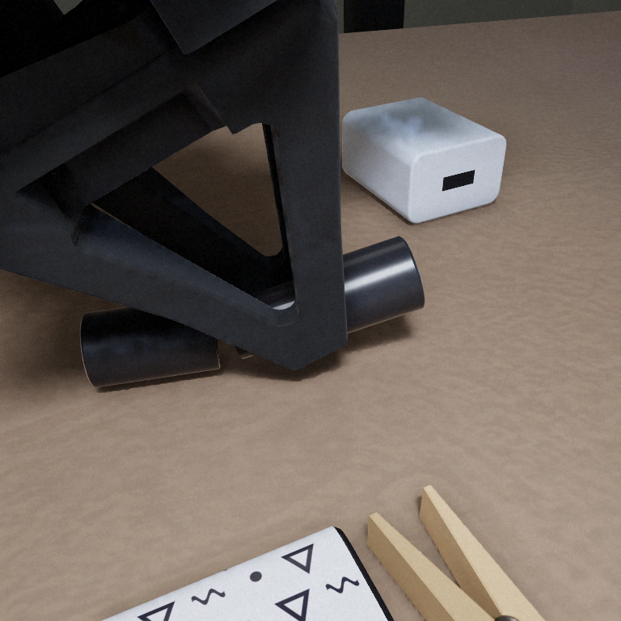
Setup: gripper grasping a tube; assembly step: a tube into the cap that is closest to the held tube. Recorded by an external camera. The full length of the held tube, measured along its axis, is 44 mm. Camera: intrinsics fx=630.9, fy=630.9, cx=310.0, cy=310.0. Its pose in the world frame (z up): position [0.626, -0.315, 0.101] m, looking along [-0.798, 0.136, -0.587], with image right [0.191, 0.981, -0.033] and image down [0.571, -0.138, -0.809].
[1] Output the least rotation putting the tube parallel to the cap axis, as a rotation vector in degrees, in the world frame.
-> [-14, 0, 1]

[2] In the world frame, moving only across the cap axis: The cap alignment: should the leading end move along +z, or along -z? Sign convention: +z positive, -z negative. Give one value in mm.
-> -2.7

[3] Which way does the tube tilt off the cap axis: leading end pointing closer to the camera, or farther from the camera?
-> Farther

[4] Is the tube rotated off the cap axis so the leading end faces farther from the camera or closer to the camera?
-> Farther

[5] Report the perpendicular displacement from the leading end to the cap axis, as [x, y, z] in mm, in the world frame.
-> [-4.2, 0.0, -2.7]

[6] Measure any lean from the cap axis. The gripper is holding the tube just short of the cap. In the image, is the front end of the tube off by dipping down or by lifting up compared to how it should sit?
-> down

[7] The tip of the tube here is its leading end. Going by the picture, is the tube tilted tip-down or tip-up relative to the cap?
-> tip-down

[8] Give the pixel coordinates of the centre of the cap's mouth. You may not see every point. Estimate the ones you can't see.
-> (215,332)

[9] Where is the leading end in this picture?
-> (233,331)

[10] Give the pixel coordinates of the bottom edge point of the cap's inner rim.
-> (219,364)

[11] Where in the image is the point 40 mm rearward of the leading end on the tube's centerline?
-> (397,276)

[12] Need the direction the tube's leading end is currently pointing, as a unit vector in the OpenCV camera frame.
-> [-0.95, 0.32, 0.02]

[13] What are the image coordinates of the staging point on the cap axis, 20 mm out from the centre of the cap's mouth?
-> (297,320)

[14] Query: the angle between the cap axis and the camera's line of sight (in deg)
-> 89°

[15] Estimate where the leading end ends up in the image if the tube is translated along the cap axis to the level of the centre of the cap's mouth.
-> (215,333)

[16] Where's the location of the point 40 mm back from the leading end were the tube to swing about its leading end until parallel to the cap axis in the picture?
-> (399,307)
